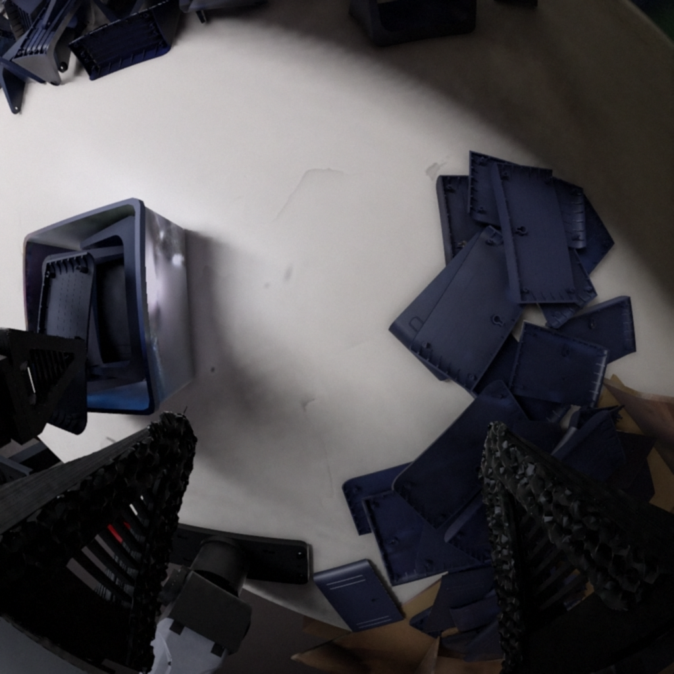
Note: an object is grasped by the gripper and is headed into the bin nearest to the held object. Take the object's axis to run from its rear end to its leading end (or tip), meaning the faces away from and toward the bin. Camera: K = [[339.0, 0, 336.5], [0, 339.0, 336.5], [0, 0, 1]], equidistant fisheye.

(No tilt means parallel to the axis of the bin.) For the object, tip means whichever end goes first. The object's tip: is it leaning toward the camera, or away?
toward
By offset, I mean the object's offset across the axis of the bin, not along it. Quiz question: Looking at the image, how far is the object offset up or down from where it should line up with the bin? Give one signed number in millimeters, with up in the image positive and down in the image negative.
-22 mm
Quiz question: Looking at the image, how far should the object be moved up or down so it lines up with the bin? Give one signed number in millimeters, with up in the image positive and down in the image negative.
+22 mm
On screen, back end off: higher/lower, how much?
Higher, 10°
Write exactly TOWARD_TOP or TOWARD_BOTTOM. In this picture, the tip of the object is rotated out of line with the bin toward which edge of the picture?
TOWARD_BOTTOM
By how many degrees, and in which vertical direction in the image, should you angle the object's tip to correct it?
10° up
